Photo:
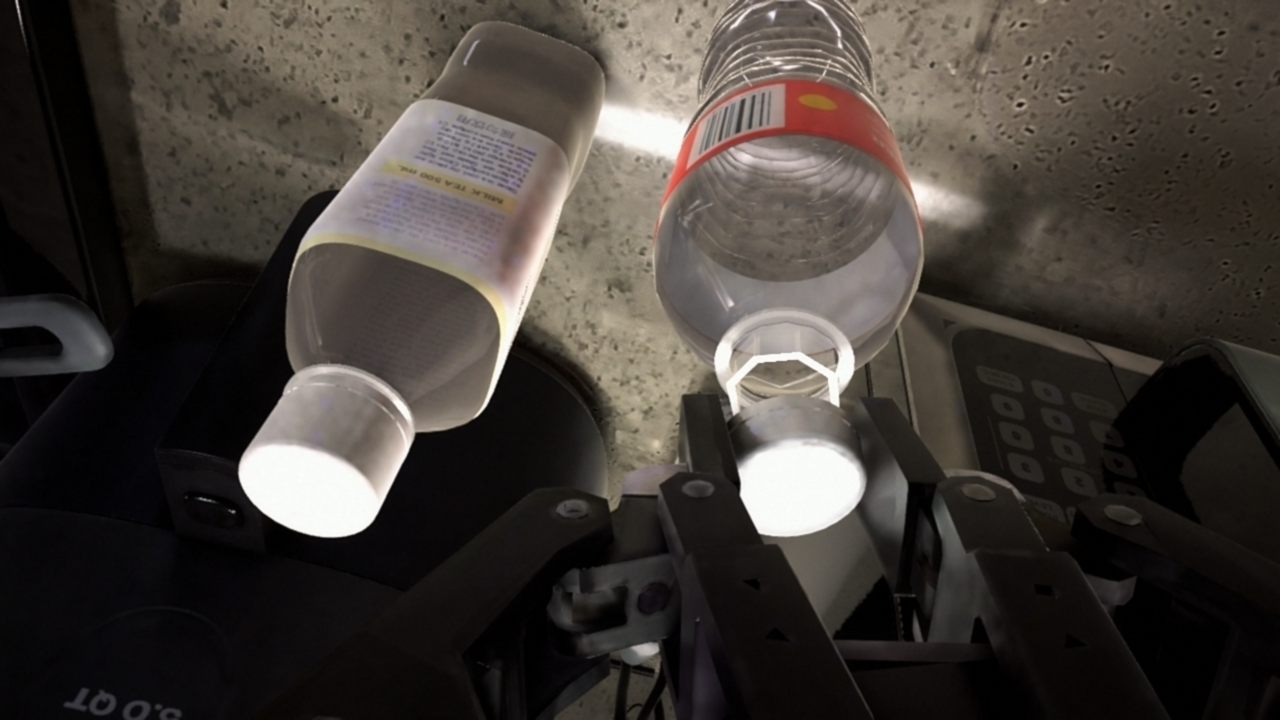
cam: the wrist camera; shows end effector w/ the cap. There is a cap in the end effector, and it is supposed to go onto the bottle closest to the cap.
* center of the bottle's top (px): (783,396)
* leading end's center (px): (785,447)
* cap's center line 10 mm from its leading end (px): (792,486)
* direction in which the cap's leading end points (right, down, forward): [-0.01, -0.63, 0.78]
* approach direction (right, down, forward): [0.13, -0.63, 0.76]
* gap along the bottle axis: 10.5 mm

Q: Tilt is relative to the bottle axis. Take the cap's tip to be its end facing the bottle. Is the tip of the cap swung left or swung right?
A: It's swung left.

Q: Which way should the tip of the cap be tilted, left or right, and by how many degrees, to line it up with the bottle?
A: Right, 8 degrees

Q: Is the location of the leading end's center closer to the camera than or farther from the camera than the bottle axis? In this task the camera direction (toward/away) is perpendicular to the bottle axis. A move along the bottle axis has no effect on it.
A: farther
